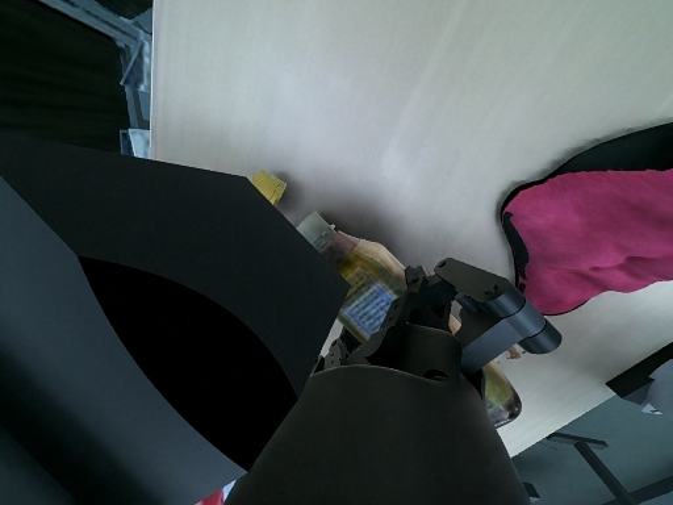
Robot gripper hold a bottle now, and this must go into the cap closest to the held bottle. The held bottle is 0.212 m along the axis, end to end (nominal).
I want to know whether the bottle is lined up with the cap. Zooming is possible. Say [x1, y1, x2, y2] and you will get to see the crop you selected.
[260, 170, 420, 330]
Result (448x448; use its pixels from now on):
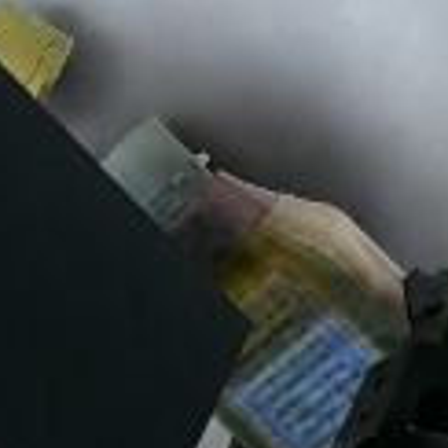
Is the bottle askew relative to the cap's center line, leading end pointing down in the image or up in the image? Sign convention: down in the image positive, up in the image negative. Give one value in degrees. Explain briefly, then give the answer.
Leading end at (124, 147)
50 mm back along its center line: (242, 266)
If it were straight, that would be at (260, 229)
The difference has a component of 39.1 px down in the image
At about 3.22 px/mm, that's 39.1 / 3.22 = 12.1 mm
Its rear end leans asin(12.1 / 50) = 14° that way, so its leading end points up in the image
=> -14
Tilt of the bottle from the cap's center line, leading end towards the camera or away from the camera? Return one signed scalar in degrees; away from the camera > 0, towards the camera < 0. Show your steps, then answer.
If it were straight, the bottle would be seen about 94° from end-on
It's seen about 79° from end-on
Its rear end leans 94 - 79 = 15° towards the camera, so its leading end points away from the camera
=> 15
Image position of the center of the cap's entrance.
(44, 89)
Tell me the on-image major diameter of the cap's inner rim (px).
96
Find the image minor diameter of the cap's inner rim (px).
8
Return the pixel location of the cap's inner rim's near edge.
(41, 87)
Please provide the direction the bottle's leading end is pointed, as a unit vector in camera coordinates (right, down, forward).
[-0.70, -0.71, -0.01]
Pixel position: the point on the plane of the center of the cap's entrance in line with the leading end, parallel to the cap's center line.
(42, 98)
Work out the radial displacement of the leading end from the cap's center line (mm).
10.7
